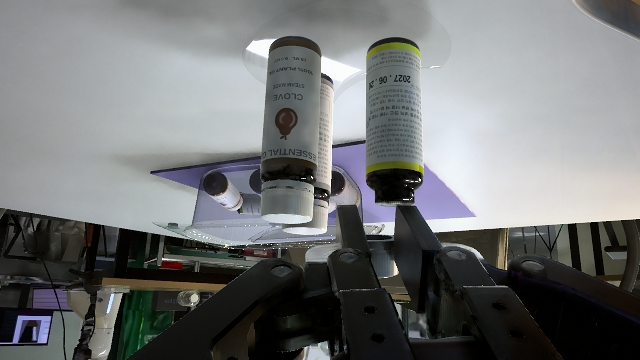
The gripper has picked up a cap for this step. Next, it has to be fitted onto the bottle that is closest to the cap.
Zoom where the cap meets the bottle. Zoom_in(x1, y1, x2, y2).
zoom_in(300, 150, 450, 300)
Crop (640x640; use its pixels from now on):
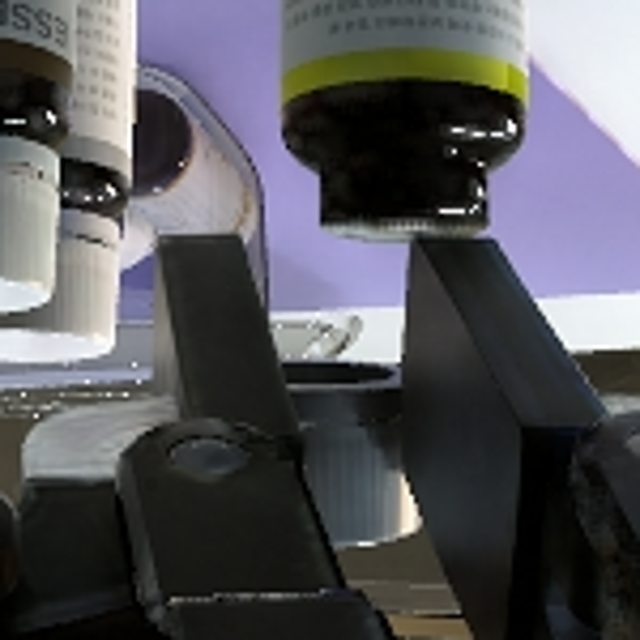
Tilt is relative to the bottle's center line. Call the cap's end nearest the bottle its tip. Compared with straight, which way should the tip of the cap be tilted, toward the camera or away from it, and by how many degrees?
Away from the camera, 16°
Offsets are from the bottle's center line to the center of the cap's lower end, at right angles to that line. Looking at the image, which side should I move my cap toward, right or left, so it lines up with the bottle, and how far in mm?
Right, 9.1 mm
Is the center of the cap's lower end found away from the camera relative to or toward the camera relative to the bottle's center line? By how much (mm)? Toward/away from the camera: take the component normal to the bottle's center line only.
toward, 5.6 mm
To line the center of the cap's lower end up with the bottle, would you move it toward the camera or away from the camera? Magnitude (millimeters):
away, 5.6 mm
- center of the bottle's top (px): [403, 225]
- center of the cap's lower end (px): [304, 372]
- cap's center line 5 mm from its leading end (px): [304, 427]
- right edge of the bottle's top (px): [490, 226]
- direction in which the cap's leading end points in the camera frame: [0.00, -1.00, -0.01]
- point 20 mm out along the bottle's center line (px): [405, 437]
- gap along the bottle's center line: 14.9 mm
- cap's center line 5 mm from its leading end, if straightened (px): [304, 427]
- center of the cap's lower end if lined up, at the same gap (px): [404, 382]
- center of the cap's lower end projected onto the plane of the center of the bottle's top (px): [305, 212]
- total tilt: 16°
